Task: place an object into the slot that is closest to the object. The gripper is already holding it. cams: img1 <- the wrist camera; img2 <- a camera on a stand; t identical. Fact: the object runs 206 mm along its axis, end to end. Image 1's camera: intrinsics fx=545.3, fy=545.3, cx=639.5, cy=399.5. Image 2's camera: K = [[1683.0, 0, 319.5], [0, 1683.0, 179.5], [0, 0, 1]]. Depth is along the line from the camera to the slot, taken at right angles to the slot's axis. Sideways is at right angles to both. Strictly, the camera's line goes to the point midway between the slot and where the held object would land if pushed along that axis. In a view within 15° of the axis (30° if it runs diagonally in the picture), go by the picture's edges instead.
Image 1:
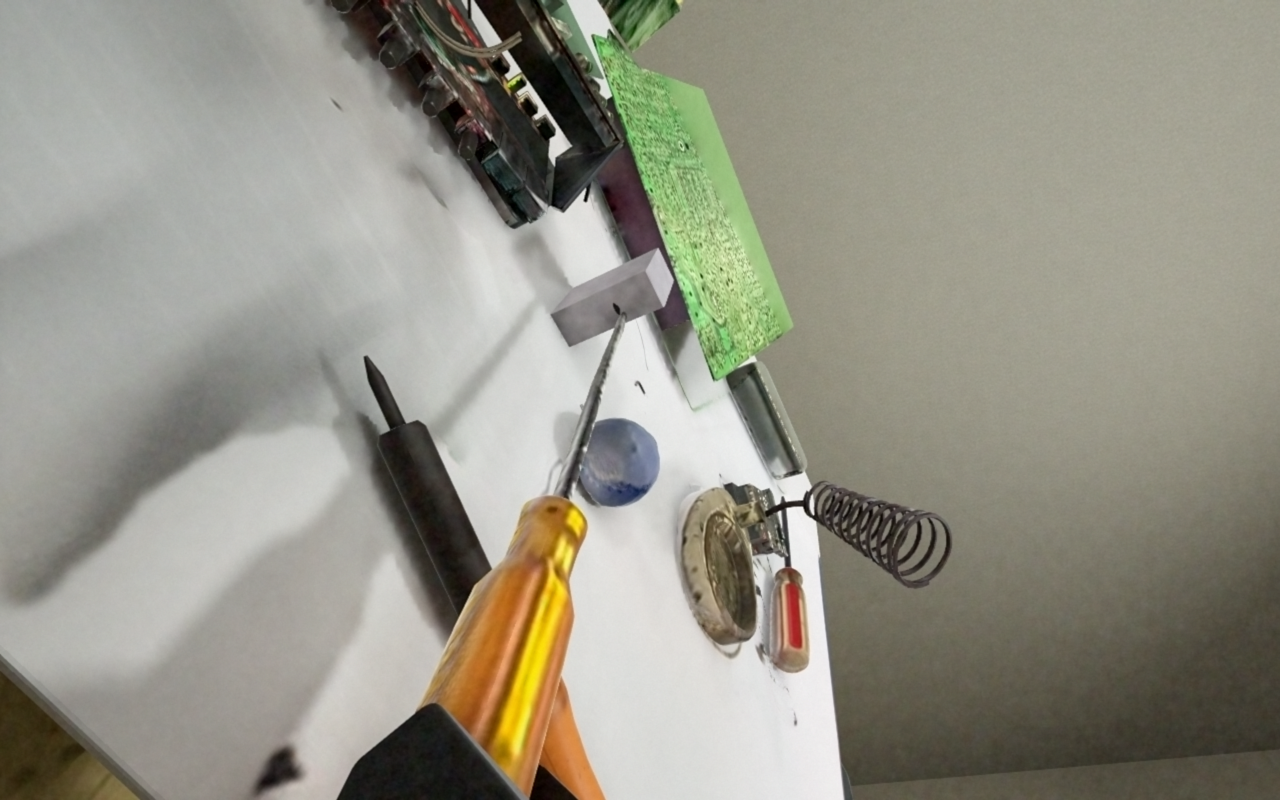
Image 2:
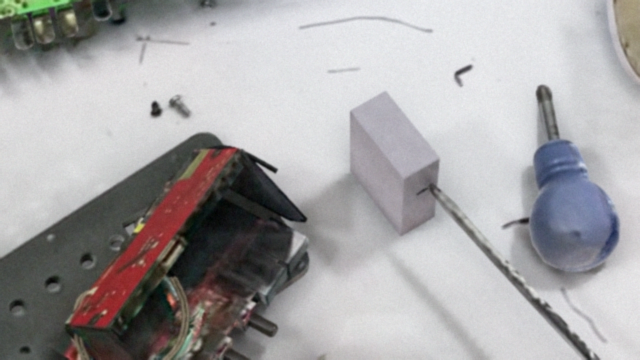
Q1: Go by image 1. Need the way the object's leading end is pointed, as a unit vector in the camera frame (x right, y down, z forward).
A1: [0.13, -0.54, 0.83]

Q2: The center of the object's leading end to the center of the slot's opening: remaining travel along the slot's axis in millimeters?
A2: 0 mm

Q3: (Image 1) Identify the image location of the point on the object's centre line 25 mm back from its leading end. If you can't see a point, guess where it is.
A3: [615, 338]

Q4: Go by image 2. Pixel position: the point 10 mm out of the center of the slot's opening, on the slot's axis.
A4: [436, 208]

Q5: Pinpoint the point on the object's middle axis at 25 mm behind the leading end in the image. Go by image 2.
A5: [468, 226]

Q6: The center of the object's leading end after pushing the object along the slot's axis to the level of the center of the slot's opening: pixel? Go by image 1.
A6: [625, 312]

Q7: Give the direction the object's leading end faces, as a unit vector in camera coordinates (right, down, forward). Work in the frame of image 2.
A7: [-0.60, -0.68, 0.41]

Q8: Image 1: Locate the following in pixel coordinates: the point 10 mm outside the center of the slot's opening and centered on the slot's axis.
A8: [612, 316]

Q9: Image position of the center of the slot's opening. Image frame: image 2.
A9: [422, 191]

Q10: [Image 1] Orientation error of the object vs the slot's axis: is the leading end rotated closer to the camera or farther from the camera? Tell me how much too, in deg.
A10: 2° closer

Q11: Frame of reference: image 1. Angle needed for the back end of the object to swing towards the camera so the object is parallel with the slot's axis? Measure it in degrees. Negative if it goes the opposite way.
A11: 2

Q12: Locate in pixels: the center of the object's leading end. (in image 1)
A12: [625, 313]

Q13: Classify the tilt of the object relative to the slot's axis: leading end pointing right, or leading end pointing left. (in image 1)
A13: Left

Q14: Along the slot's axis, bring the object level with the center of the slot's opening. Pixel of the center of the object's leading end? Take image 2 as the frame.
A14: [429, 184]

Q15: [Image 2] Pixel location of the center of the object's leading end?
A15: [429, 184]

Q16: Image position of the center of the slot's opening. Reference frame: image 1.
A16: [616, 308]

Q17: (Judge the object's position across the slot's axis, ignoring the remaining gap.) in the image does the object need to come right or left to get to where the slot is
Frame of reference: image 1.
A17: left

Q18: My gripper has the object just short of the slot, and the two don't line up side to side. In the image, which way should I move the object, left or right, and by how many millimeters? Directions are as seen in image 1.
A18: Left, 4 mm
